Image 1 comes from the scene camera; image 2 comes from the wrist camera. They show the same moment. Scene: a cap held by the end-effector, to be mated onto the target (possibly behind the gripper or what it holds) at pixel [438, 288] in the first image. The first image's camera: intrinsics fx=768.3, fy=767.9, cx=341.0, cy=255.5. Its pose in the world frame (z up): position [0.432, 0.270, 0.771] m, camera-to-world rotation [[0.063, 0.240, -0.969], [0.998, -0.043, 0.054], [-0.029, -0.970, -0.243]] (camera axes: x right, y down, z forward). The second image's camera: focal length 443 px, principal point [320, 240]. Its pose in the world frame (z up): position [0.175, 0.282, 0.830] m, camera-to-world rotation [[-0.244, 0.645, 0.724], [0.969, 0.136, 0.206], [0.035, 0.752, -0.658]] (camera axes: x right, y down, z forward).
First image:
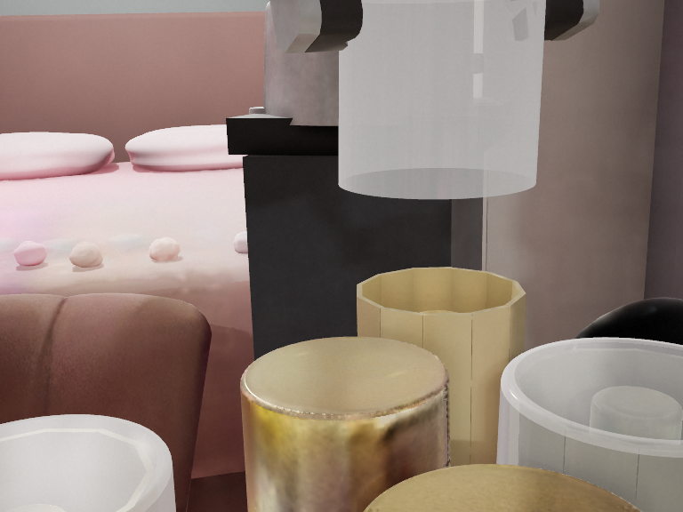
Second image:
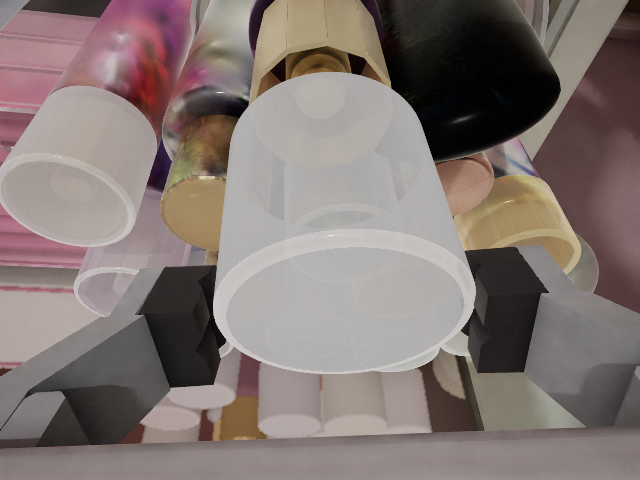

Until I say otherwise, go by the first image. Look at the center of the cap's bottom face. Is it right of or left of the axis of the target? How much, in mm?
Left, 0.8 mm
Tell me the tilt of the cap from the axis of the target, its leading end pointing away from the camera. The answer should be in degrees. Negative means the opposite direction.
0
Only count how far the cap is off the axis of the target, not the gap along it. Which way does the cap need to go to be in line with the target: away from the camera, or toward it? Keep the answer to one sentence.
It needs to go toward the camera.
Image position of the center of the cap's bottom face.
[435, 182]
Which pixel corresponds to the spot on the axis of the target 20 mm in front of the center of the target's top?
[439, 211]
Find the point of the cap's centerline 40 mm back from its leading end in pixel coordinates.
[438, 15]
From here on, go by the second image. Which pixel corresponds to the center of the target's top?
[321, 113]
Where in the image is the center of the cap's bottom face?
[327, 162]
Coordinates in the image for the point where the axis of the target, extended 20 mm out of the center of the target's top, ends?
[324, 155]
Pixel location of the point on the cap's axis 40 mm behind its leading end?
[339, 295]
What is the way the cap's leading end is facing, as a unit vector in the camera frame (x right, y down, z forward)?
[-0.04, -0.76, 0.65]
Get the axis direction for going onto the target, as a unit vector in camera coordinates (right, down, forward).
[-0.03, -0.75, 0.66]
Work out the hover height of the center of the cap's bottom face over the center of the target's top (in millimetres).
26.8 mm
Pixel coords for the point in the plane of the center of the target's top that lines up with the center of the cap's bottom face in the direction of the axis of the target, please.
[323, 103]
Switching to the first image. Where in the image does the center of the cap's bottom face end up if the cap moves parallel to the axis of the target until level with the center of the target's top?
[435, 285]
